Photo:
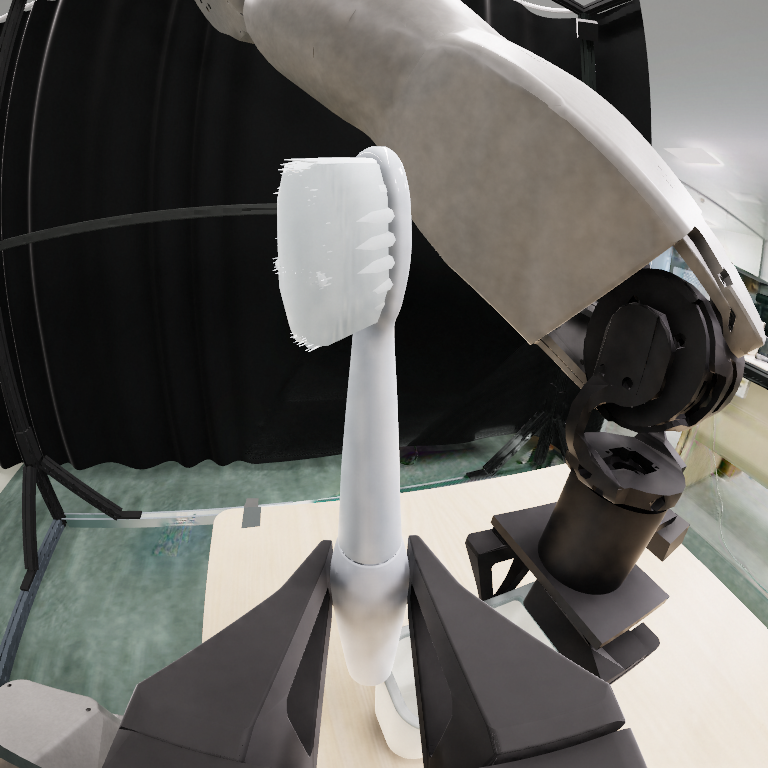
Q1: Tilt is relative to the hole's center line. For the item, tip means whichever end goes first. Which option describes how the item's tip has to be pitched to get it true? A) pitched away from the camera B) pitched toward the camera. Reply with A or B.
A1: B

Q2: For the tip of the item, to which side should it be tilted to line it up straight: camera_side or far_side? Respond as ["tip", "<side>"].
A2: ["tip", "camera_side"]

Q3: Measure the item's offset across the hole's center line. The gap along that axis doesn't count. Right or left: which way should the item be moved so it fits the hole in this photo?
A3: right
